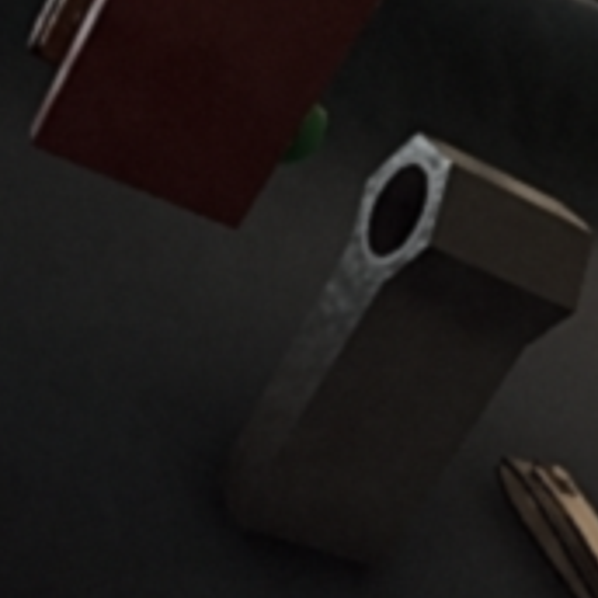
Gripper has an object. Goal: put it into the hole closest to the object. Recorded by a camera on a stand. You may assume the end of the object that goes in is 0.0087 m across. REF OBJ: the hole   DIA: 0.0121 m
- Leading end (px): [320, 137]
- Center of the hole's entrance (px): [396, 210]
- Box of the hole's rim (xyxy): [366, 163, 428, 257]
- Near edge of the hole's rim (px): [419, 221]
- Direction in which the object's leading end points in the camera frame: [0.88, 0.24, 0.41]
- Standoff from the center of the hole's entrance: 12.3 mm
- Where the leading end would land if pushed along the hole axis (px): [403, 177]

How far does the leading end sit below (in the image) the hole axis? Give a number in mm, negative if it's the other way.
-3.9

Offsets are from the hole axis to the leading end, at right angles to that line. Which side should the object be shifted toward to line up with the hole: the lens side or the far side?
the lens side

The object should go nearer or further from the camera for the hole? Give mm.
Nearer, 2.0 mm.

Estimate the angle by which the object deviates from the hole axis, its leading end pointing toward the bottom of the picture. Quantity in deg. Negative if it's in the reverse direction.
-7
